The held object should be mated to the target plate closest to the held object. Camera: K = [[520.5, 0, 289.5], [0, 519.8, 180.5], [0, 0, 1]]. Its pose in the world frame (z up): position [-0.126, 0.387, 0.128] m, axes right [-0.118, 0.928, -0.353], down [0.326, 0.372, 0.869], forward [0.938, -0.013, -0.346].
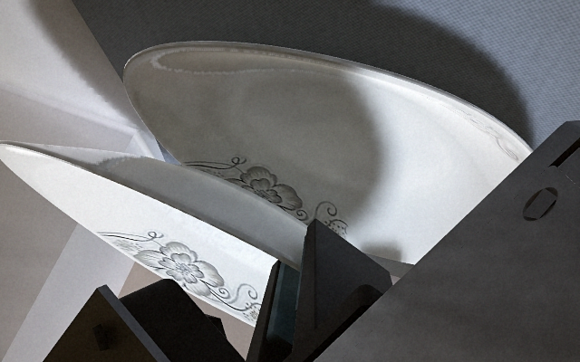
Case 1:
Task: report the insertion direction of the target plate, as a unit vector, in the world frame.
[0.00, 0.00, -1.00]
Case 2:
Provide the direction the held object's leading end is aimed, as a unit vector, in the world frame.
[0.01, 0.11, -0.99]
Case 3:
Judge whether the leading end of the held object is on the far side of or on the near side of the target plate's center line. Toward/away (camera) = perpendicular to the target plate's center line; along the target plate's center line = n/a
far side
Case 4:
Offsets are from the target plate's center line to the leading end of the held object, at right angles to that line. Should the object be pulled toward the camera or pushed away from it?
pulled
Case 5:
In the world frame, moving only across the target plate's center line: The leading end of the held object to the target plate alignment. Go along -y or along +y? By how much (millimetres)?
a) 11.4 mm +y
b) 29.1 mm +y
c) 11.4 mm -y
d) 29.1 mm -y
b
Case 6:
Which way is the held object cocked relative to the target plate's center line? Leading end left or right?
right
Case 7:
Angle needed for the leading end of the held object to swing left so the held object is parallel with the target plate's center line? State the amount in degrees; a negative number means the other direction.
+6
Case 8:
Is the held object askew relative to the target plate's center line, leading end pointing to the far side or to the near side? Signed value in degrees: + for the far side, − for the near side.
+1
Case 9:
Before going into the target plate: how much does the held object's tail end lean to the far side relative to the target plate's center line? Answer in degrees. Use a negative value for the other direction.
-1
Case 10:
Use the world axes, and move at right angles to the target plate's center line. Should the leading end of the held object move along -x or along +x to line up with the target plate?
-x
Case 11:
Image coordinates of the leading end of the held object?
[247, 229]
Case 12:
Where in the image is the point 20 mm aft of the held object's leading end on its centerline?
[228, 264]
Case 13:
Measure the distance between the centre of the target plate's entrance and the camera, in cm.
26.9 cm
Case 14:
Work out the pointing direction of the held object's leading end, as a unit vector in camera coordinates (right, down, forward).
[0.45, -0.82, 0.36]
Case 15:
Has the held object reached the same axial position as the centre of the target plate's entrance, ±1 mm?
no
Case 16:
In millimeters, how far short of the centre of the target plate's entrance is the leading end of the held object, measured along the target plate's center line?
36.3 mm
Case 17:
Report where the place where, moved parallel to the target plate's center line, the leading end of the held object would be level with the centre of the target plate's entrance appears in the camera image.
[274, 167]
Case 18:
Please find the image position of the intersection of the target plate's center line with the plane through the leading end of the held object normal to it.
[303, 248]
